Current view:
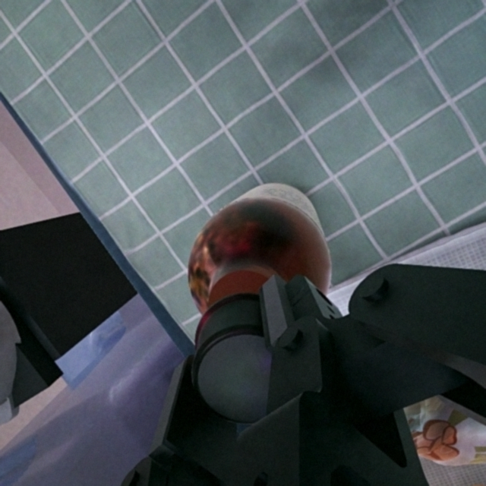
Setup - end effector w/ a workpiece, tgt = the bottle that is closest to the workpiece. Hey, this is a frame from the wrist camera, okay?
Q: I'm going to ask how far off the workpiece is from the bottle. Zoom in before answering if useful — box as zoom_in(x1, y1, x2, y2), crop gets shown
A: zoom_in(160, 220, 360, 420)
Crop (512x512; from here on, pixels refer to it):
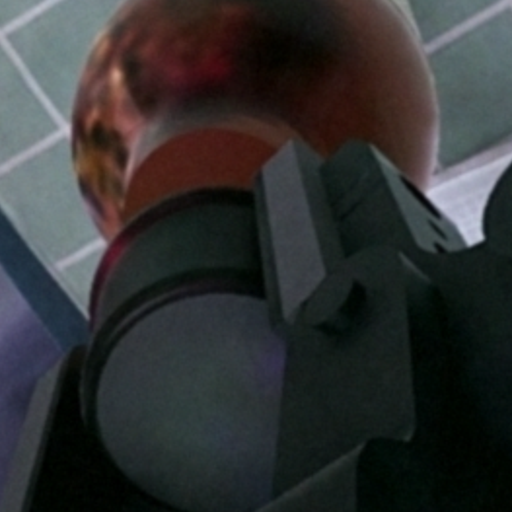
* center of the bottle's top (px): x=219, y=223
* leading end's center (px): x=222, y=309
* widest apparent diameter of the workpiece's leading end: 265 px
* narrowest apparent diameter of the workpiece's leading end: 239 px
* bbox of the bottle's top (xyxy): [122, 127, 319, 314]
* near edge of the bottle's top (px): x=247, y=132
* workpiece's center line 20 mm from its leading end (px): x=222, y=402
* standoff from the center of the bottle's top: 0.0076 m
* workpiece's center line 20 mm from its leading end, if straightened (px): x=197, y=398
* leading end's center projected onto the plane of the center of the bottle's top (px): x=230, y=282
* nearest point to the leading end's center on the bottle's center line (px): x=210, y=247

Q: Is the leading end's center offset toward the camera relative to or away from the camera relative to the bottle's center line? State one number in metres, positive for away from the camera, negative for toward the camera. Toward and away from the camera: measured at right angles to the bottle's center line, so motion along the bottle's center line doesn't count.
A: 0.0076

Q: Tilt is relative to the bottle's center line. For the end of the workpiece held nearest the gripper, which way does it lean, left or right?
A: right

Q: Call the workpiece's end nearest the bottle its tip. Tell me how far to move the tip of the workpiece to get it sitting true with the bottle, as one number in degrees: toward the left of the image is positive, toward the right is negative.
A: -8°

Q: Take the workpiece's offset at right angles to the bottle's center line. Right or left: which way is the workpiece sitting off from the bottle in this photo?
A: right

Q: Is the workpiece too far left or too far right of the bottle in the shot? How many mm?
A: Right, 3.7 mm
